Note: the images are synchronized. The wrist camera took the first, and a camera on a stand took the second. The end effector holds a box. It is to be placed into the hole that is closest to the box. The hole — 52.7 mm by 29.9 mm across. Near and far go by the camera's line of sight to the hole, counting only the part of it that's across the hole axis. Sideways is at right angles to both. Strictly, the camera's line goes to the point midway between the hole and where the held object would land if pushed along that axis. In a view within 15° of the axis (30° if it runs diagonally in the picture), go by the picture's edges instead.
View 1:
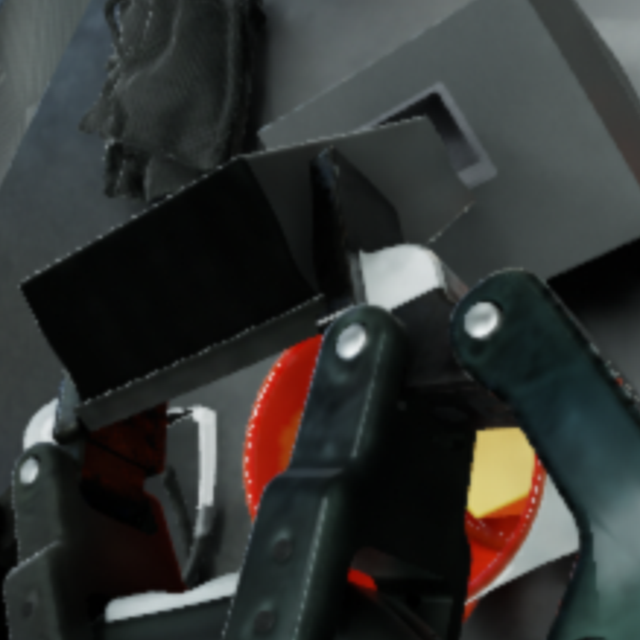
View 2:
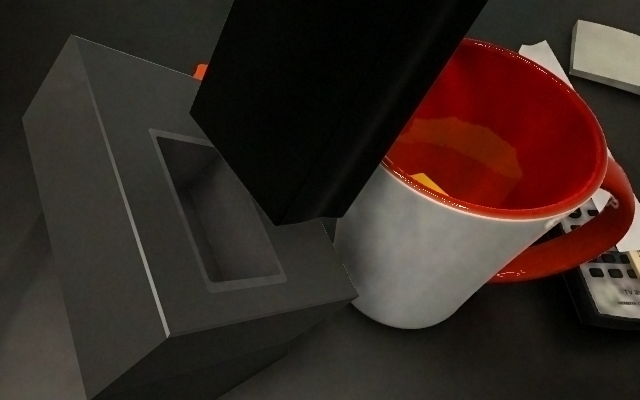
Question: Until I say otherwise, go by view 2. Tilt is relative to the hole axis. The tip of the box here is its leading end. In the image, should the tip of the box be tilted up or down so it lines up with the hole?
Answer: up

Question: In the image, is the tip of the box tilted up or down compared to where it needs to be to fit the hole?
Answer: down

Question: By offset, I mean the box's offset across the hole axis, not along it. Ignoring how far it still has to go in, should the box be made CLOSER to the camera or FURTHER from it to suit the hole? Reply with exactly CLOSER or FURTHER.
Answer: CLOSER
